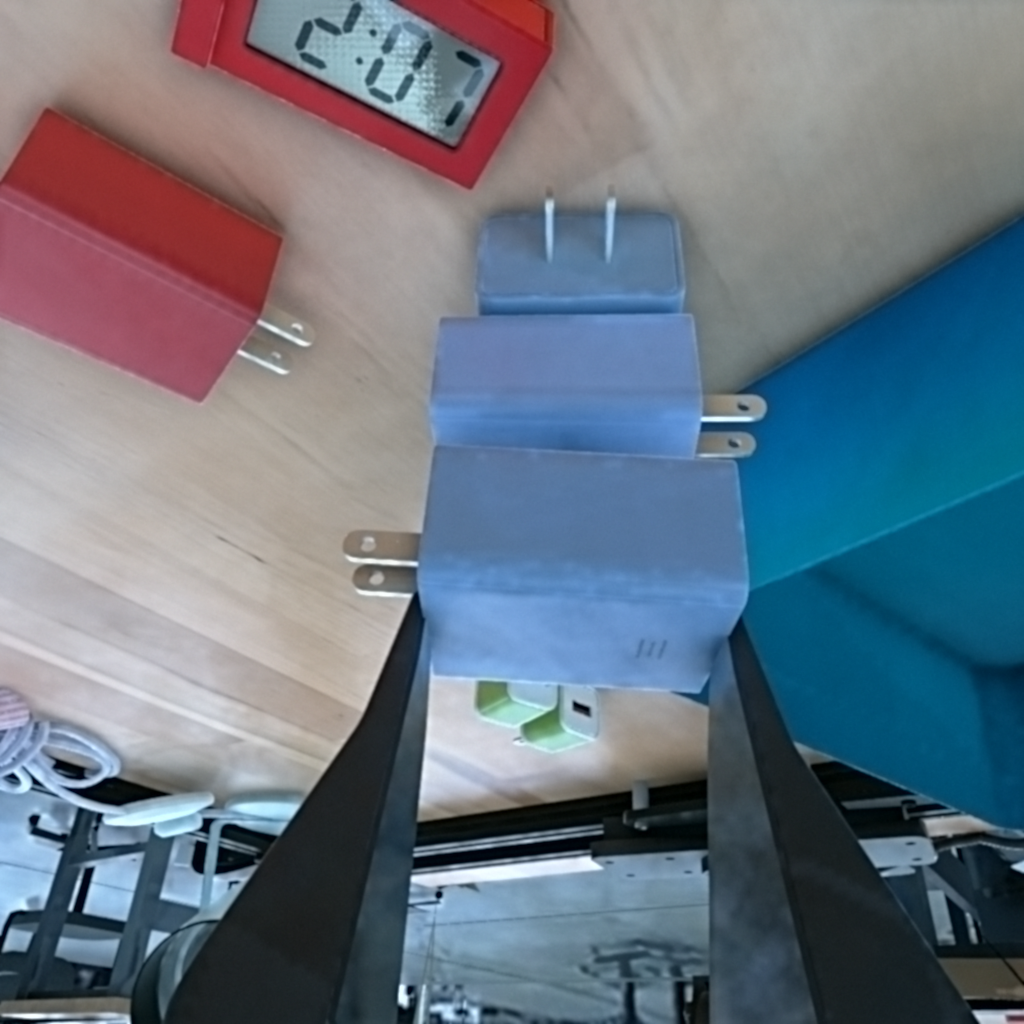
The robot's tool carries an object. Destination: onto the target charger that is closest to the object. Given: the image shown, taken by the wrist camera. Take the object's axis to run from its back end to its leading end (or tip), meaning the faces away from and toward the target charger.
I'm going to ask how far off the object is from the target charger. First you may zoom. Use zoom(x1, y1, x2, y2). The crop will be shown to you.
zoom(280, 160, 900, 780)
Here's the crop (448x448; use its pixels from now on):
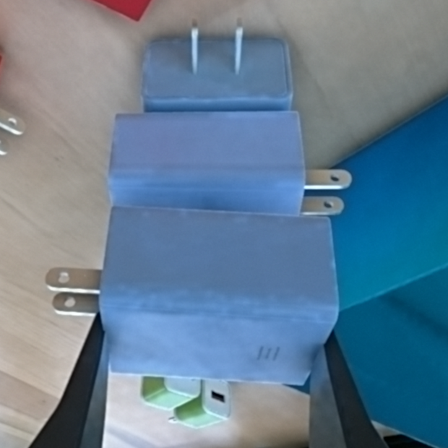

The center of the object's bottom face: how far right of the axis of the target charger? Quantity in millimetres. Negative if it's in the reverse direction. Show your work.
Leading end at (213, 254), target charger at (205, 230)
Gap along the axis ≈ 13.7 mm
Pushed straight on, it lands at (213, 215)
Its miss has a component of 8.0 px right
Scale that way ≈ 3.42 px/mm
Offset = 8.0 / 3.42 = 2.3 mm
Answer: 2.3

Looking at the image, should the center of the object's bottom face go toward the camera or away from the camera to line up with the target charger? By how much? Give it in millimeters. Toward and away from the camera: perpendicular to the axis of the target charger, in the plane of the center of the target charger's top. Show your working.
Leading end at (213, 254), target charger at (205, 230)
Gap along the axis ≈ 13.7 mm
Pushed straight on, it lands at (213, 215)
Its miss has a component of 15.2 px toward the camera
Scale that way ≈ 2.06 px/mm
Offset = 15.2 / 2.06 = 7.4 mm
Answer: away, 7.4 mm

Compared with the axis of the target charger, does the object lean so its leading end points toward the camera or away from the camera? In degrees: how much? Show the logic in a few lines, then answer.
If it were straight, the object would be seen about 56° from end-on
It's seen about 56° from end-on
Its back end leans 56 - 56 = 0°
Answer: 0 deg

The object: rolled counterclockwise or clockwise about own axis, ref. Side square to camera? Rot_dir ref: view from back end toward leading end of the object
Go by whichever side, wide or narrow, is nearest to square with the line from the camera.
clockwise

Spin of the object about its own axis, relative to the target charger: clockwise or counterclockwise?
clockwise

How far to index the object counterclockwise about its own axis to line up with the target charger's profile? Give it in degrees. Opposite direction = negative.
4

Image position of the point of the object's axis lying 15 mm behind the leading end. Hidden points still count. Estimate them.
(212, 301)

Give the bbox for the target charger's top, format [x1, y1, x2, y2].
[106, 183, 306, 269]

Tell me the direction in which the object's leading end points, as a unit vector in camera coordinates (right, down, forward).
[0.06, -0.83, 0.55]

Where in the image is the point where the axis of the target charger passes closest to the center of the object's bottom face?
(205, 268)

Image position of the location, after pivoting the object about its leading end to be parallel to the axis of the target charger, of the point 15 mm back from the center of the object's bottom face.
(213, 301)
